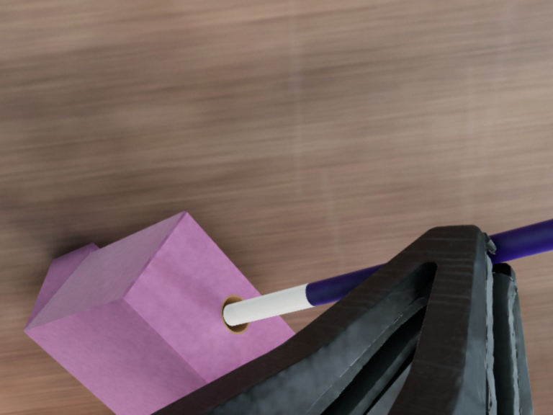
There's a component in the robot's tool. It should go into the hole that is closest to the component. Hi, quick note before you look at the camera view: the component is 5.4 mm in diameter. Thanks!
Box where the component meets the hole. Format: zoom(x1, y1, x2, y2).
zoom(160, 240, 320, 400)
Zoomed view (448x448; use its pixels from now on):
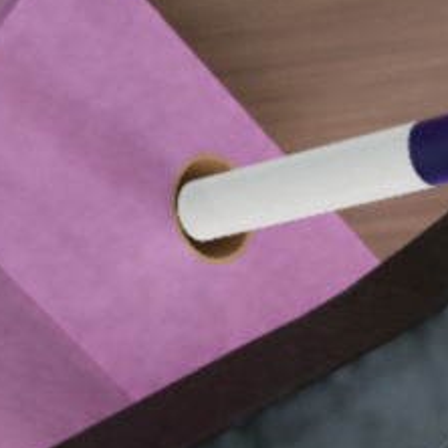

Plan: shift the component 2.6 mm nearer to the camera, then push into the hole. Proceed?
No. That move goes the wrong way. Swing the component's back end 4° nearer to the camera, pivoting on its leading end. Shift the component 2.6 mm further from the camera. Then guide it straight in.
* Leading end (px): (199, 210)
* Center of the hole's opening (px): (213, 208)
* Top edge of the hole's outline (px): (201, 159)
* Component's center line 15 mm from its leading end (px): (325, 178)
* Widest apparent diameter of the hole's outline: 100 px
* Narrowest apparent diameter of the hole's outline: 72 px
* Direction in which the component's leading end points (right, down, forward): [-0.76, 0.28, 0.59]

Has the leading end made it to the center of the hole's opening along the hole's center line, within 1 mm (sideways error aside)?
Yes
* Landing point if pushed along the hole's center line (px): (192, 212)
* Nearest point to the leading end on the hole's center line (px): (219, 206)
